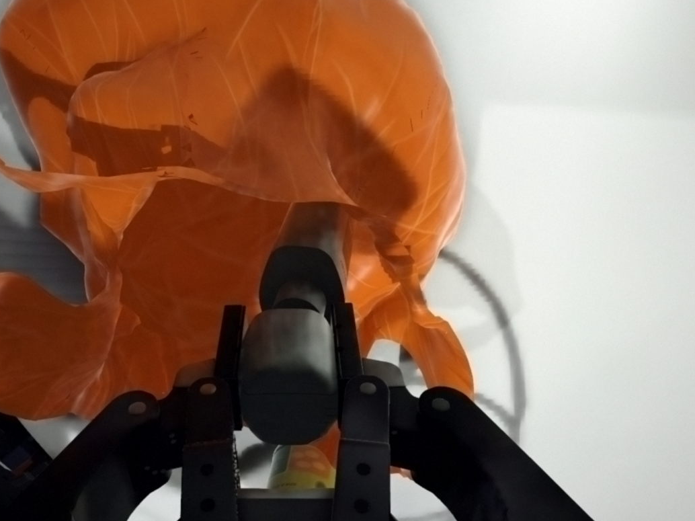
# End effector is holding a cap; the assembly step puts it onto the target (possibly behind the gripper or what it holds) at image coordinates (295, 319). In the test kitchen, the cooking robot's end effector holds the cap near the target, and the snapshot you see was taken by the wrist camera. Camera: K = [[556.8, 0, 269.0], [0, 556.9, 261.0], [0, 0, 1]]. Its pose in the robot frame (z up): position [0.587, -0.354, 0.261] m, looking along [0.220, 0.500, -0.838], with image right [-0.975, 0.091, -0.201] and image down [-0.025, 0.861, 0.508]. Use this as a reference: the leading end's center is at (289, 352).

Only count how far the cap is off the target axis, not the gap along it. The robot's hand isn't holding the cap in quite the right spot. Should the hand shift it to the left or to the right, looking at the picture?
It should shift it to the left.
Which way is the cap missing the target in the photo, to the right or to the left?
It's missing it to the right.
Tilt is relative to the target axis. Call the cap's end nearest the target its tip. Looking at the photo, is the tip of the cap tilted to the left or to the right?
To the left.
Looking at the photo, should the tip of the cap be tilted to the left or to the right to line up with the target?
To the right.
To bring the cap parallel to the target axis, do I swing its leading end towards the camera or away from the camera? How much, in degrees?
Away, 12.3°
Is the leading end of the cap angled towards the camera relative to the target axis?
Yes
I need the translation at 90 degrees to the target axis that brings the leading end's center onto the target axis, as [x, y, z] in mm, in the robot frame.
[0.1, -2.6, 0.0]
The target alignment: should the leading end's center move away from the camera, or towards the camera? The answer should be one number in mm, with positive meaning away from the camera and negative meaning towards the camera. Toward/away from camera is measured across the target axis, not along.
-2.5
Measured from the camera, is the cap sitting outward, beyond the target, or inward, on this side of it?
Outward
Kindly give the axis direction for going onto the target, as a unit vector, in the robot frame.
[0.00, 0.00, -1.00]
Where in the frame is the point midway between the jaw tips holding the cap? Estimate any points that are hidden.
(289, 326)
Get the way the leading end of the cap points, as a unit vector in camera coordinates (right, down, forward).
[0.02, -0.71, 0.70]
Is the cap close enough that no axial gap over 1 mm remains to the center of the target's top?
No
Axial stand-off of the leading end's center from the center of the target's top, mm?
14.6 mm
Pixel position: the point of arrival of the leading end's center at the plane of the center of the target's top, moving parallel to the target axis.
(296, 325)
